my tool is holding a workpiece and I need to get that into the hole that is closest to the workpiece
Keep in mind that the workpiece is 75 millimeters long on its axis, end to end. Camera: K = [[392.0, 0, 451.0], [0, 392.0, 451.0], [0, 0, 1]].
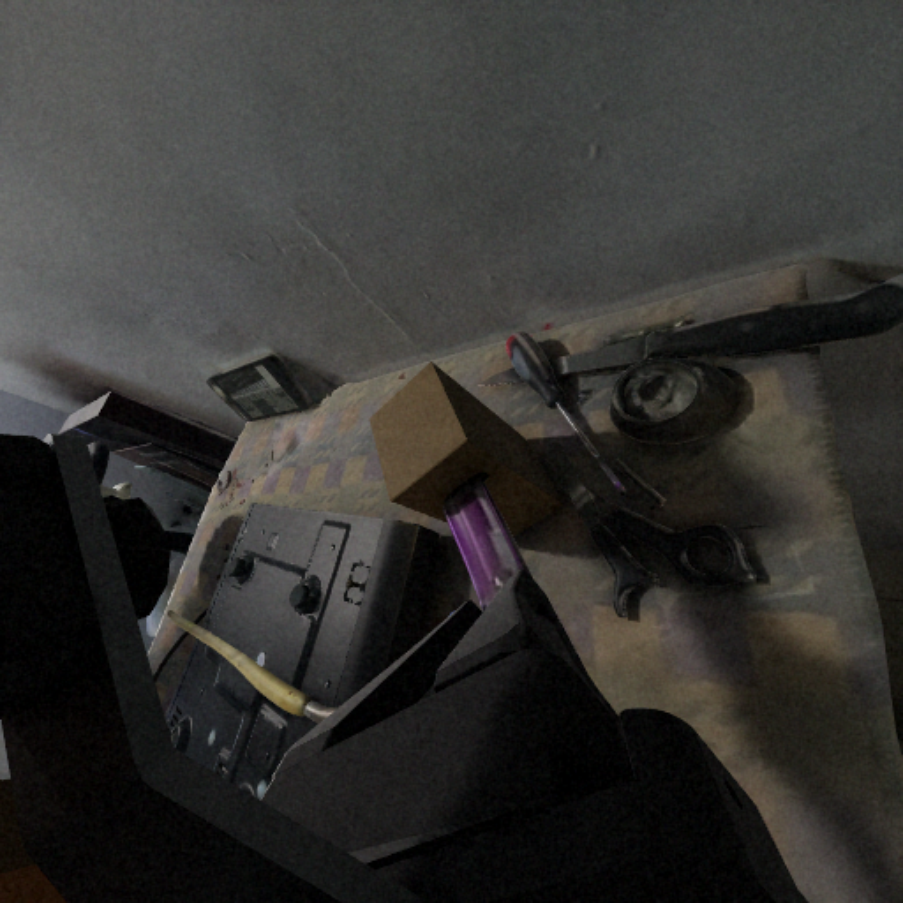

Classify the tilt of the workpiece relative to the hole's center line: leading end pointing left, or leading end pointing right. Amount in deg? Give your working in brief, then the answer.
Leading end at (461, 494)
30 mm back along its center line: (488, 556)
If it were straight, that would be at (486, 555)
The difference has a component of 1.7 px right
At about 2.54 px/mm, that's 1.7 / 2.54 = 0.7 mm
Its back end leans asin(0.7 / 30) = 1° that way, so its leading end points left
Answer: Left, 1 degree

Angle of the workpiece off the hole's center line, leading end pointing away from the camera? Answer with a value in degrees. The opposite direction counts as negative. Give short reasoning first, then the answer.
If it were straight, the workpiece would be seen about 58° from end-on
It's seen about 63° from end-on
Its back end leans 63 - 58 = 5° farther from the camera, so its leading end points closer to the camera
Answer: -5

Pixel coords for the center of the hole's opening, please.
(465, 488)

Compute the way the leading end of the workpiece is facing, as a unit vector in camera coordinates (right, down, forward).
[-0.34, -0.76, 0.56]

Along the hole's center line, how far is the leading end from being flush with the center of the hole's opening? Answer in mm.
3.6 mm

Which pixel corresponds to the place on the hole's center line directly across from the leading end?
(467, 495)

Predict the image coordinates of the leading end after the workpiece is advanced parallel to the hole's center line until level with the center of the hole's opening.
(459, 488)
